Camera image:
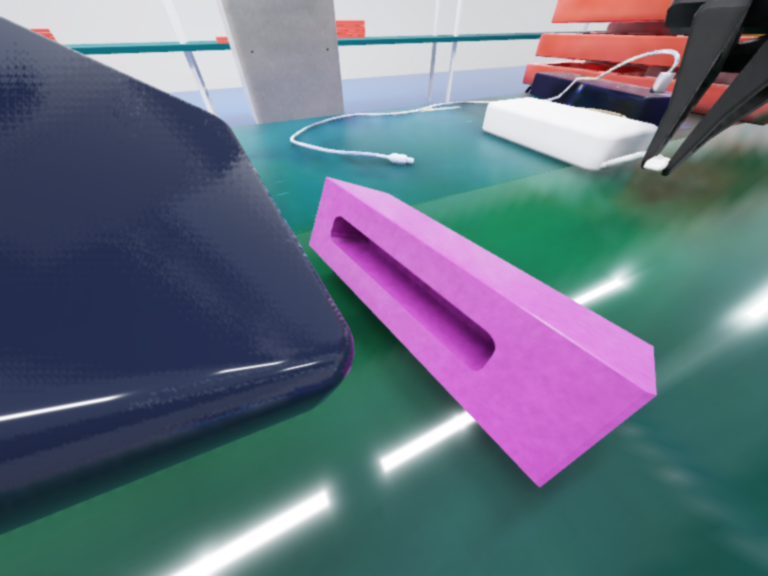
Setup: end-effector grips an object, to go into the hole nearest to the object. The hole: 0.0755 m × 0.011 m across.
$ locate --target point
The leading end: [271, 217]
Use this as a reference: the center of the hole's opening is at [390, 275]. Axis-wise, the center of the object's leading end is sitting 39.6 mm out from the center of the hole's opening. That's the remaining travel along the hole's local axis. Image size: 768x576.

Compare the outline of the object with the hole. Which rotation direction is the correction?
Counterclockwise
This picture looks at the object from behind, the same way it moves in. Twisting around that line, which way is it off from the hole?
Clockwise.
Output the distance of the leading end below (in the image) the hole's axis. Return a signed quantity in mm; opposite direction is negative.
-13
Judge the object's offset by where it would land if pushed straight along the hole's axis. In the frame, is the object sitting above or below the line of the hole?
Above
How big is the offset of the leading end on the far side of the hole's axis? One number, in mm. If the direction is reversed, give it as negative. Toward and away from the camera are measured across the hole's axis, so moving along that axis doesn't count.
-5
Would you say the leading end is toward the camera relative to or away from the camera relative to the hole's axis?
Toward
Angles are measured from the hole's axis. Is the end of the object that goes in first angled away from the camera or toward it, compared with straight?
away
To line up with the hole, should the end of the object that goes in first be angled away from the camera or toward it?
toward
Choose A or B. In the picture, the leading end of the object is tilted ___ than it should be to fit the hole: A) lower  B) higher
A
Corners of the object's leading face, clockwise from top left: [232, 122], [369, 347], [339, 382], [223, 154]
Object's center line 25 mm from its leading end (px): [68, 171]
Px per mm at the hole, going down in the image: 3.1
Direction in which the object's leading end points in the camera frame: [0.65, 0.01, 0.76]
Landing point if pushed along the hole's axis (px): [405, 234]
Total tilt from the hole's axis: 7 deg
